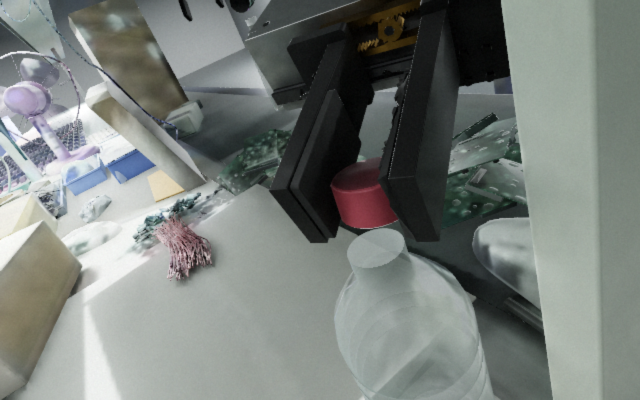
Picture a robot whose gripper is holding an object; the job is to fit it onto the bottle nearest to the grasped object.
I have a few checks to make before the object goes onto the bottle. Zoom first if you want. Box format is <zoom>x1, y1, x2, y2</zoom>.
<zoom>340, 160, 500, 320</zoom>
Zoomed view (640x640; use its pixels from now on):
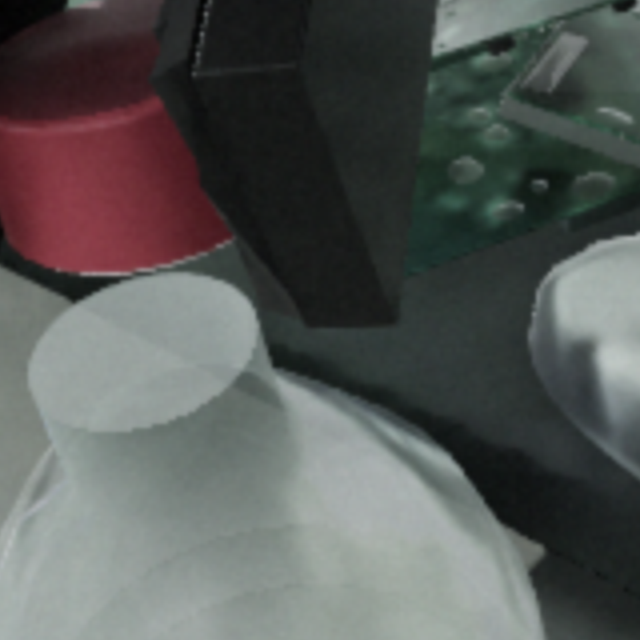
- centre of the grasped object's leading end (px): (151, 197)
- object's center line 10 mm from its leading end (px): (121, 92)
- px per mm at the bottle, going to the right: 10.8
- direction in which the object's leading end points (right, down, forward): [0.31, 0.86, 0.41]
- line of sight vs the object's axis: 61.9°
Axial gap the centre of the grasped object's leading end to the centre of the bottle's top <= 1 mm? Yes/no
no
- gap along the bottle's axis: 18 mm
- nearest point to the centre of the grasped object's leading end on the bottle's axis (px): (82, 189)
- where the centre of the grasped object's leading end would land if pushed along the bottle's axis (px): (206, 360)
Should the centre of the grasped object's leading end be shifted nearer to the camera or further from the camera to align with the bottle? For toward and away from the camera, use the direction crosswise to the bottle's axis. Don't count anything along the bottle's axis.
further
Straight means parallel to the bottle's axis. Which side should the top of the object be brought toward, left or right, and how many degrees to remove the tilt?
Left, 2.5°
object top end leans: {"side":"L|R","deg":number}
{"side":"R","deg":2.5}
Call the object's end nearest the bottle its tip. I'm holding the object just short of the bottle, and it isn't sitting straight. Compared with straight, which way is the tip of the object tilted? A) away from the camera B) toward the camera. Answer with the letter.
B
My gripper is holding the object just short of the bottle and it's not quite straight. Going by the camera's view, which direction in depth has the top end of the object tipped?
Away from the camera
